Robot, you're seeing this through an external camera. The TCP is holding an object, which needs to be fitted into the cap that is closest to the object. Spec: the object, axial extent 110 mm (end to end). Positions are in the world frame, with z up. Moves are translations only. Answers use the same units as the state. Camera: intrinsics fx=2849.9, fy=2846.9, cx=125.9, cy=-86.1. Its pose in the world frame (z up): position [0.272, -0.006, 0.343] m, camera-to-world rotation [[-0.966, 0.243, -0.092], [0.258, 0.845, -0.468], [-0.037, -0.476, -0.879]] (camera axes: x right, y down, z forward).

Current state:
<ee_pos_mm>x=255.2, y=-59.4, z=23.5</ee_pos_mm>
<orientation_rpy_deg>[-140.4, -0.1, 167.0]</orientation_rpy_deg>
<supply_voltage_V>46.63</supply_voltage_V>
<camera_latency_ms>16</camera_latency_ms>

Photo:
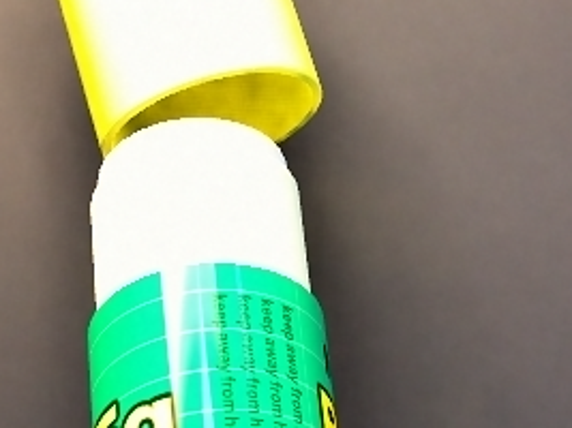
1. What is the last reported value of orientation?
[-140.4, -0.1, 167.0]
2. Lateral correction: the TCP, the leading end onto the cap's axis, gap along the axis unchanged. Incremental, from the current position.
x=-4.4, y=0.0, z=0.8
